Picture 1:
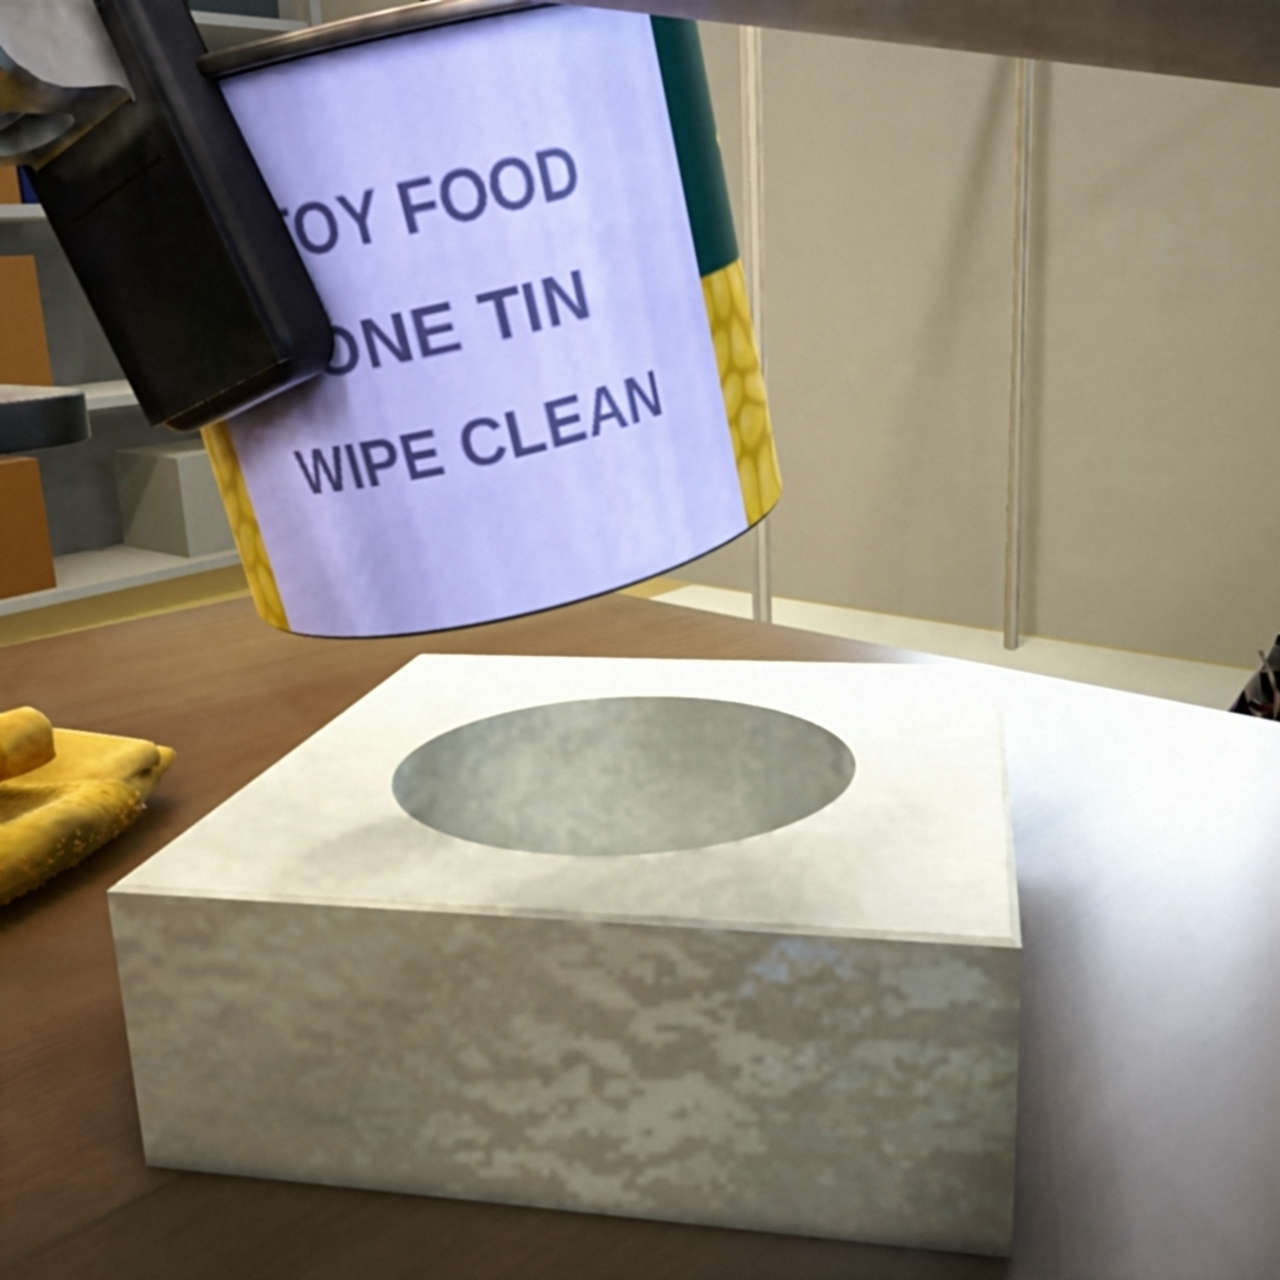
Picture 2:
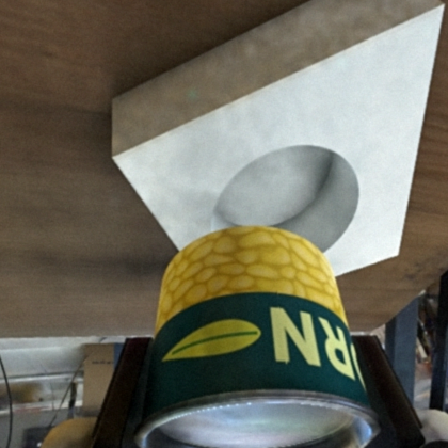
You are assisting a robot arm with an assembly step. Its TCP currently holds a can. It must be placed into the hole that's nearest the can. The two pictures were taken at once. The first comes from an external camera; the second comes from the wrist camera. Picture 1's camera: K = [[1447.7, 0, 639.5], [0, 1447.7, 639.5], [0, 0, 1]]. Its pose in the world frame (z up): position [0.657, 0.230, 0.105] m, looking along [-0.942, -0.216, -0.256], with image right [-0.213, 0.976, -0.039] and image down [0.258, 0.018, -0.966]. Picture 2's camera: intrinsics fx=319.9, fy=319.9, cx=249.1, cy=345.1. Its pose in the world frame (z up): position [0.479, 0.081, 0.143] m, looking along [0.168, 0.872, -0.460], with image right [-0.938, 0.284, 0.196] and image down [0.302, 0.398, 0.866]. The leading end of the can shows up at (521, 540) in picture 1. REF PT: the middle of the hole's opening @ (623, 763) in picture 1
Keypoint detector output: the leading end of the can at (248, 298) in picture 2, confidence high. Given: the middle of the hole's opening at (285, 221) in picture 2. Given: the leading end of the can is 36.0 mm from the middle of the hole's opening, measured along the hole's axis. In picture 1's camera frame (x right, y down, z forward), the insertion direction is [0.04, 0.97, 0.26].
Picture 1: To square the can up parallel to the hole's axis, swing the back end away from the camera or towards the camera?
Away
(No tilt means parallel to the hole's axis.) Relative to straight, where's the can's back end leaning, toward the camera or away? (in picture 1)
It's leaning toward the camera.
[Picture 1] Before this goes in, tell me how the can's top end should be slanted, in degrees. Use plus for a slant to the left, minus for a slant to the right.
-10.0°
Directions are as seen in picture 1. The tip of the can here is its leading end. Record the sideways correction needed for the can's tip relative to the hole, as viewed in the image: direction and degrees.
Left, 10.0°
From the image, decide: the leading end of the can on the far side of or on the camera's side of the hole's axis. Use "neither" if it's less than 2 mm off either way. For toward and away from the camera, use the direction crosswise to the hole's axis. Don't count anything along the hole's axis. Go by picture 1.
Camera's side
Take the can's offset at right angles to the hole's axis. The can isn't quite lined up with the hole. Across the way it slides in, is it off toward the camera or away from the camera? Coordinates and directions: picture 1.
toward
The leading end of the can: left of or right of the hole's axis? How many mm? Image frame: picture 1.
Left, 11.7 mm
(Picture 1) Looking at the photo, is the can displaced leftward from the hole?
Yes
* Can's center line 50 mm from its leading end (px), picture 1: (412, 101)
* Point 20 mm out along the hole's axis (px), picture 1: (617, 624)
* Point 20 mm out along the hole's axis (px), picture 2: (297, 255)
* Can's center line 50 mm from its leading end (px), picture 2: (256, 427)
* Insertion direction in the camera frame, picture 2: [-0.20, -0.87, 0.46]
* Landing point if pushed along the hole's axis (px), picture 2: (232, 230)
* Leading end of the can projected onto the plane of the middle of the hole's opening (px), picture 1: (538, 822)
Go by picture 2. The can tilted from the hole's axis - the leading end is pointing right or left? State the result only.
Right
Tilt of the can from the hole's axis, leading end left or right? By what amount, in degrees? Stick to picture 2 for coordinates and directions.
Right, 6.8°
